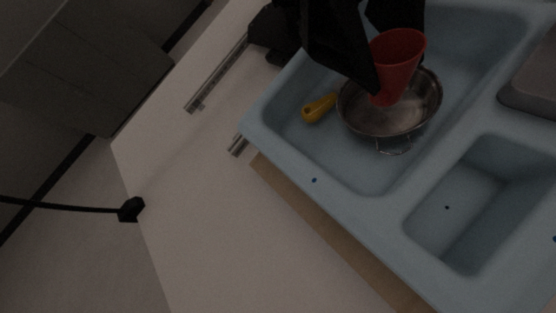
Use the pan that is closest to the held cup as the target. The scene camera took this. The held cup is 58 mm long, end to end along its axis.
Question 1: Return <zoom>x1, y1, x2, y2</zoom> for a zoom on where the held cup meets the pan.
<zoom>290, 0, 500, 210</zoom>
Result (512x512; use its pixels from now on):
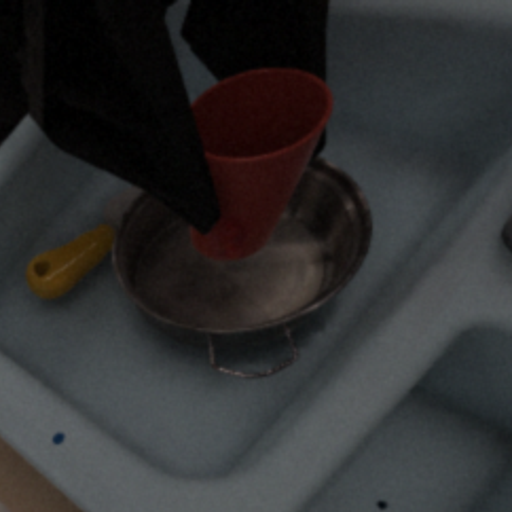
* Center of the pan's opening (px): (227, 234)
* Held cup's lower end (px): (229, 233)
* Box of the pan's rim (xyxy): [116, 149, 364, 328]
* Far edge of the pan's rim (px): (240, 150)
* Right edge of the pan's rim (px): (364, 231)
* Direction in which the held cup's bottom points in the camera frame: [0.37, 0.40, 0.84]
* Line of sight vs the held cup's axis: 40.5 deg
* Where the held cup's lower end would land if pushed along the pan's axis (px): (228, 237)
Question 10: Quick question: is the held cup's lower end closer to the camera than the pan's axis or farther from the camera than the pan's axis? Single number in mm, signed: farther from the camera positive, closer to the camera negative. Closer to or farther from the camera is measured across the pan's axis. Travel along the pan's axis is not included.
-1.7
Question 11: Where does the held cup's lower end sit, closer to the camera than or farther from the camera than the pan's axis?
Closer
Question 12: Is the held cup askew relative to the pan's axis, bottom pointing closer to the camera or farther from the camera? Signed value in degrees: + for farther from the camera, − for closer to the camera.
-3.0
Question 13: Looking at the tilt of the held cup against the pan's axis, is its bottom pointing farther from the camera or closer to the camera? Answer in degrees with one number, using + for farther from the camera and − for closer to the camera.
-3.0
